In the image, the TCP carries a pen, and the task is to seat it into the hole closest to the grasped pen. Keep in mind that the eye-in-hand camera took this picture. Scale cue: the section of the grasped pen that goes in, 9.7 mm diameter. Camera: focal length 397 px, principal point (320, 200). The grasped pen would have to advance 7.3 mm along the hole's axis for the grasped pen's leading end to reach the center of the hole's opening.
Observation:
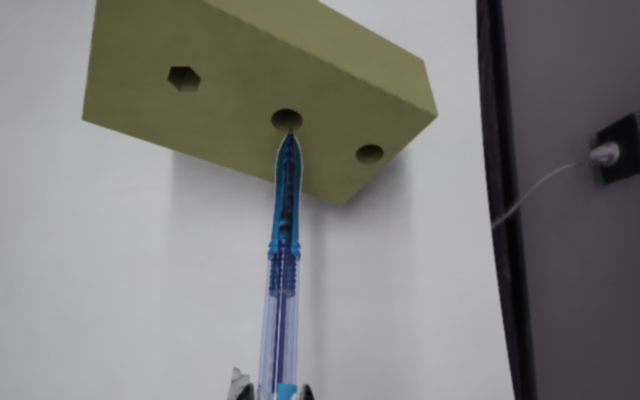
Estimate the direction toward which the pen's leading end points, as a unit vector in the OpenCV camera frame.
[0.00, -0.82, 0.57]
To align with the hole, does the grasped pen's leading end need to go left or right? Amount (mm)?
left, 1.8 mm
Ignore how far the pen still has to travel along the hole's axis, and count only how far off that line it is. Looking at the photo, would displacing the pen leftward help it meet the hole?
Yes
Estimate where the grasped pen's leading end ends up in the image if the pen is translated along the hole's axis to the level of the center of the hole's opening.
(291, 114)
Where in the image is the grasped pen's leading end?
(291, 127)
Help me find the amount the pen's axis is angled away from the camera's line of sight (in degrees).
45.0°
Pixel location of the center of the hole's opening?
(286, 120)
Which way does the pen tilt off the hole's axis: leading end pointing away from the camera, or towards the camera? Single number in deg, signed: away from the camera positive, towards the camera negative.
-1.0
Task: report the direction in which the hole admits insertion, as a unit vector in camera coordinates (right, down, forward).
[-0.01, -0.81, 0.58]
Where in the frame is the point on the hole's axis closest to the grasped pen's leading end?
(286, 133)
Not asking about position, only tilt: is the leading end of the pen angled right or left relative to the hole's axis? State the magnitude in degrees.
right, 0.5°
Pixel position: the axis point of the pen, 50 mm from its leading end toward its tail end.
(285, 240)
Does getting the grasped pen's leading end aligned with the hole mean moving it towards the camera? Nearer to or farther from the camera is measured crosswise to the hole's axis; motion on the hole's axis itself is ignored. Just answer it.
no
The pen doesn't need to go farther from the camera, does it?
Yes, it does.
